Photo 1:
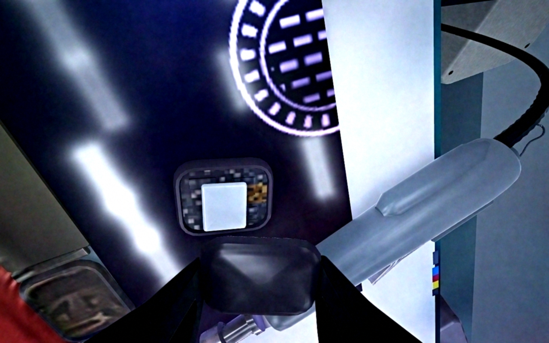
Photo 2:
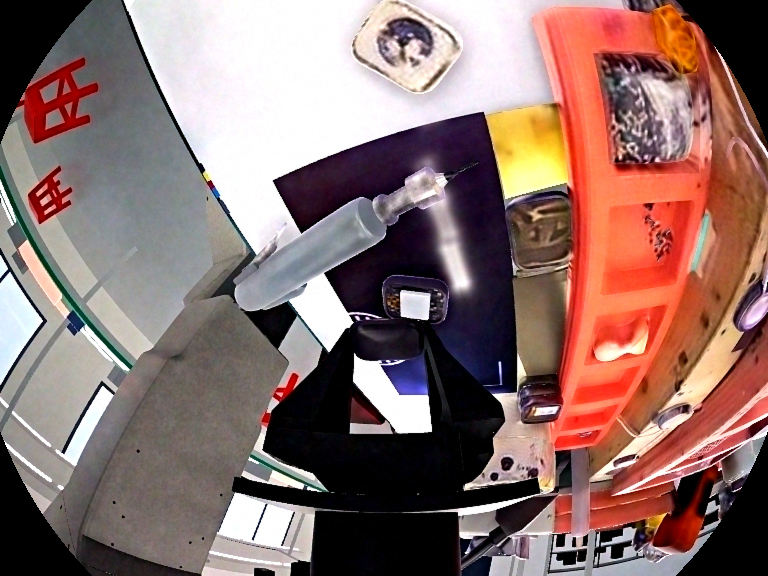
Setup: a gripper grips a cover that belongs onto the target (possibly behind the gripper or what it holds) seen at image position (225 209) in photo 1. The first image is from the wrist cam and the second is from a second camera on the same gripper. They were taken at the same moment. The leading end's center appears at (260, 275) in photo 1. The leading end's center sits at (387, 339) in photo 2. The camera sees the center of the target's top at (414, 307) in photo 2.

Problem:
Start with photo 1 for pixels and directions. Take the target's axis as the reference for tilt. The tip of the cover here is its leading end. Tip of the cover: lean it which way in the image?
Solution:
Left
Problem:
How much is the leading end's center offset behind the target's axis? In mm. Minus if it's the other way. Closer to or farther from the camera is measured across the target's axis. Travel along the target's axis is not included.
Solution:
9.1
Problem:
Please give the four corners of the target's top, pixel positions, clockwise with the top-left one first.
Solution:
(200, 186), (247, 184), (246, 229), (203, 232)
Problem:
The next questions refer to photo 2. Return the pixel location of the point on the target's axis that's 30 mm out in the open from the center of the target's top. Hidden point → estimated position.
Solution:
(406, 342)
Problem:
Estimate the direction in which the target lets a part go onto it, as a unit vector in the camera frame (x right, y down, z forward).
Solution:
[0.24, -0.66, 0.71]
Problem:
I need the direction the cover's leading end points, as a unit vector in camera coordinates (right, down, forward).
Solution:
[0.01, -0.65, 0.76]
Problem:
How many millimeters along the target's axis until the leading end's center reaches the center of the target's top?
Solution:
35.4 mm
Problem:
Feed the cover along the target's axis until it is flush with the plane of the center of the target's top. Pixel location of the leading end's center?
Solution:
(400, 297)
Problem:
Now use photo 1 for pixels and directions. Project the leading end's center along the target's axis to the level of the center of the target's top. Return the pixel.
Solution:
(246, 221)
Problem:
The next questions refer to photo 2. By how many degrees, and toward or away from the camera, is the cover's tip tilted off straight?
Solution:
4 degrees, away from the camera.
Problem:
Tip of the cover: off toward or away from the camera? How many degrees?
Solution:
Away, 4°
